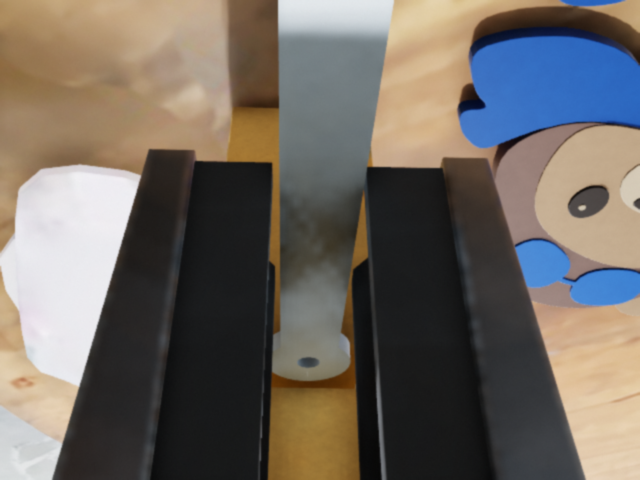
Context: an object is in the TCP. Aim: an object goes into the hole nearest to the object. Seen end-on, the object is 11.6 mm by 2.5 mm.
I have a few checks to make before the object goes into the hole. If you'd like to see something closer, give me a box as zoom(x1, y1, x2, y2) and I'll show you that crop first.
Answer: zoom(110, 70, 470, 430)
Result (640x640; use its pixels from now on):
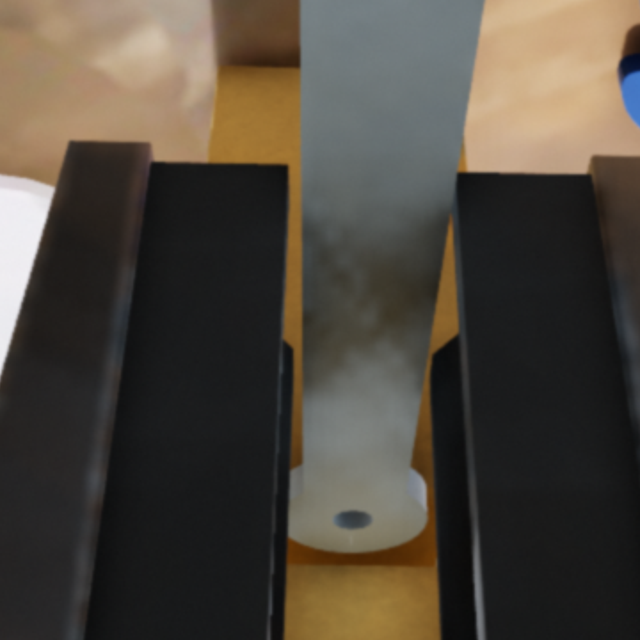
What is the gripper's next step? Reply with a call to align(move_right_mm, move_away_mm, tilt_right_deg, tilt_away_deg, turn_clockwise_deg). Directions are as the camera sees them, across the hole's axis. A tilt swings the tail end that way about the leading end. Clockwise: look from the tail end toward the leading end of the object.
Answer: align(-0.1, 2.9, 0, 7, 1)
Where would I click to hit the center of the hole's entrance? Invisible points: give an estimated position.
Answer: (349, 524)
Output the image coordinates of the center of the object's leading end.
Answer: (350, 538)
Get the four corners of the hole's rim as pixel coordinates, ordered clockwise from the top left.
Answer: (250, 483), (448, 487), (453, 567), (245, 563)
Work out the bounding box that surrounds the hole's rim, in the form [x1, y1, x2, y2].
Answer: [245, 483, 453, 567]
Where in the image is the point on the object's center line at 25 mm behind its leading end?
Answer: (362, 369)
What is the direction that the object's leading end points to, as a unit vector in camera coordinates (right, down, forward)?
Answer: [-0.05, 0.60, 0.80]
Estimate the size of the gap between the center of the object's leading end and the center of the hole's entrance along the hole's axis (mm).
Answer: 2.3
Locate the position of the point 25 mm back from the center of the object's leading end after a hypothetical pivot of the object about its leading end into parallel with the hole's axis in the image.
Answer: (365, 330)
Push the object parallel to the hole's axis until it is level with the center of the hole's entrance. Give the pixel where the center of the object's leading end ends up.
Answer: (348, 554)
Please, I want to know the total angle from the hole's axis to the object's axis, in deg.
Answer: 7
